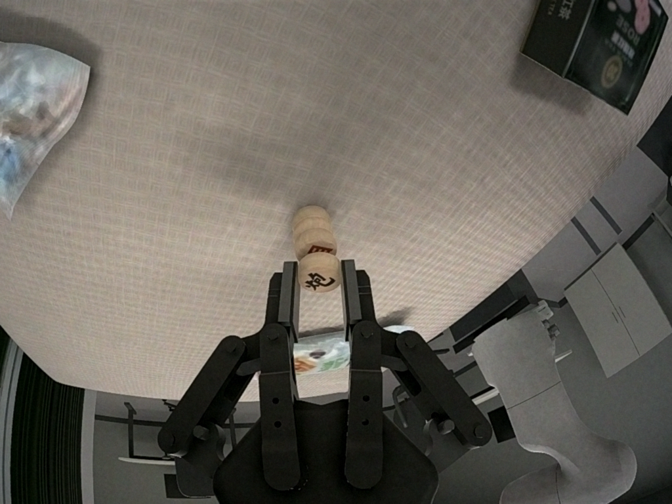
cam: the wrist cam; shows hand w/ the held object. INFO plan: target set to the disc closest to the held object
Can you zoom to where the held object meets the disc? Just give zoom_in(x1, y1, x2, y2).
zoom_in(260, 230, 360, 330)
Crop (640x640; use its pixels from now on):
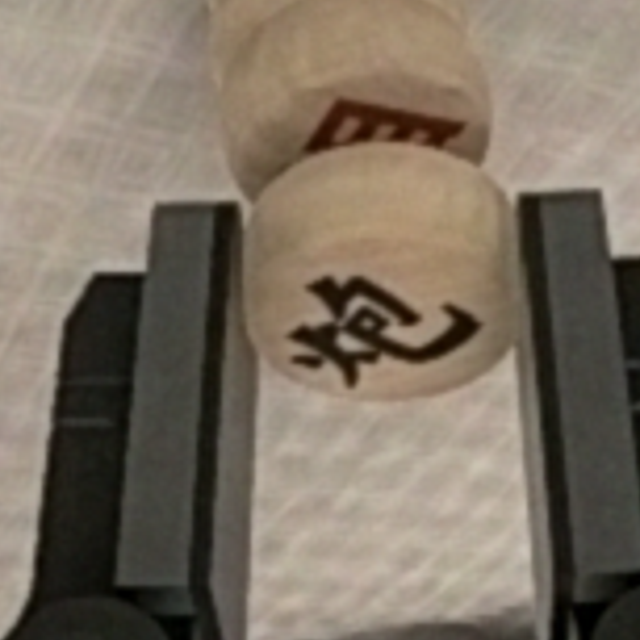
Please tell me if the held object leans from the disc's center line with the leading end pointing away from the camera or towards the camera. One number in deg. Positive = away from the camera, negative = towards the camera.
+5
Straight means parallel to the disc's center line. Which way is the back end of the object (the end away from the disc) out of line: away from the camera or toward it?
Toward it
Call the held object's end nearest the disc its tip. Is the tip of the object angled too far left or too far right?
Too far right
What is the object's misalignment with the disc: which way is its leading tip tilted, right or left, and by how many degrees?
Right, 9 degrees
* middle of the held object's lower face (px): (383, 228)
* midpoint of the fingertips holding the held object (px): (382, 328)
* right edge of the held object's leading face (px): (519, 213)
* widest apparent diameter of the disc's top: 263 px
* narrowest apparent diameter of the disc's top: 162 px
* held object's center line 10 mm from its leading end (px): (384, 319)
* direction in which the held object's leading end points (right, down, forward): [-0.05, -0.73, 0.69]
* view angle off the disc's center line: 51°
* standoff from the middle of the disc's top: 7.4 mm
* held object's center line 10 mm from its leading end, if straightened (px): (405, 322)
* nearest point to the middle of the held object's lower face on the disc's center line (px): (380, 226)
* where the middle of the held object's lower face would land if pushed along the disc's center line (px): (367, 162)
